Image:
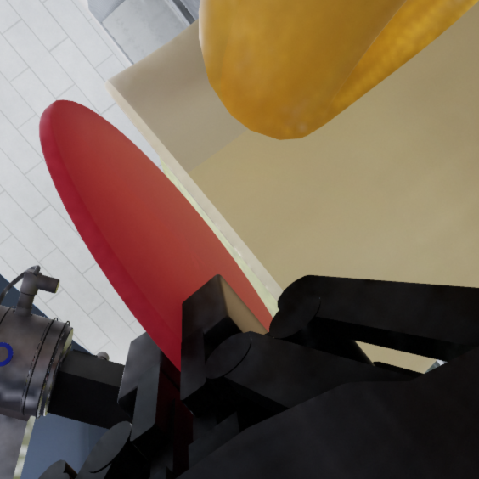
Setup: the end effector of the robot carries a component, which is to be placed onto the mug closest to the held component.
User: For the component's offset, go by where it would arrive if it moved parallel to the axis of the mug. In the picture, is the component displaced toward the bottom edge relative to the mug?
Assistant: No
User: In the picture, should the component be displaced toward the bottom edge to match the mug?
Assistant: Yes
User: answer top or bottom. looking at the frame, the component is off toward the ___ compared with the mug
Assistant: top
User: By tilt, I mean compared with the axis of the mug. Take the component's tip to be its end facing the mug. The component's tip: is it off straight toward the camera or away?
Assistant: Toward, by 8°.
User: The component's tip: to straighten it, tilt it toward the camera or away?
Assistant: Away, by 8°.
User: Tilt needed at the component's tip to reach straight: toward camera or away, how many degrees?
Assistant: Away, 8°
